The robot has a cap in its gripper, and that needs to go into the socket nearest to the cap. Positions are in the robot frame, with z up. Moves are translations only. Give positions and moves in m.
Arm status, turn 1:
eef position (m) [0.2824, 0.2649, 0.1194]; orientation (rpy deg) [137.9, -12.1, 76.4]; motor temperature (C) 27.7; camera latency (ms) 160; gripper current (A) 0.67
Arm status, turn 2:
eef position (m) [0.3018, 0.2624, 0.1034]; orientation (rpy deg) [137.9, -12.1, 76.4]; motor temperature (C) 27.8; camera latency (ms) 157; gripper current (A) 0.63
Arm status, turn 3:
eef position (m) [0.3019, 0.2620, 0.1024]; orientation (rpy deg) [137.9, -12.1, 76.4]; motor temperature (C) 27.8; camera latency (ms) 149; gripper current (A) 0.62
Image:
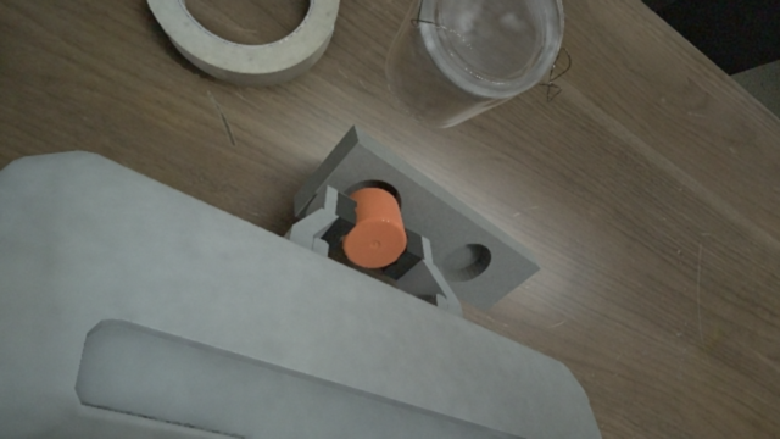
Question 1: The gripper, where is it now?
[0.3019, 0.2620, 0.1024]
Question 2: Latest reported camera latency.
149 ms
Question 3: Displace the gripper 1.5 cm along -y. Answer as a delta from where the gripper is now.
[0.0000, -0.0150, 0.0000]
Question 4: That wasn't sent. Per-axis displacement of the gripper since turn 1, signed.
[0.0195, -0.0029, -0.0170]
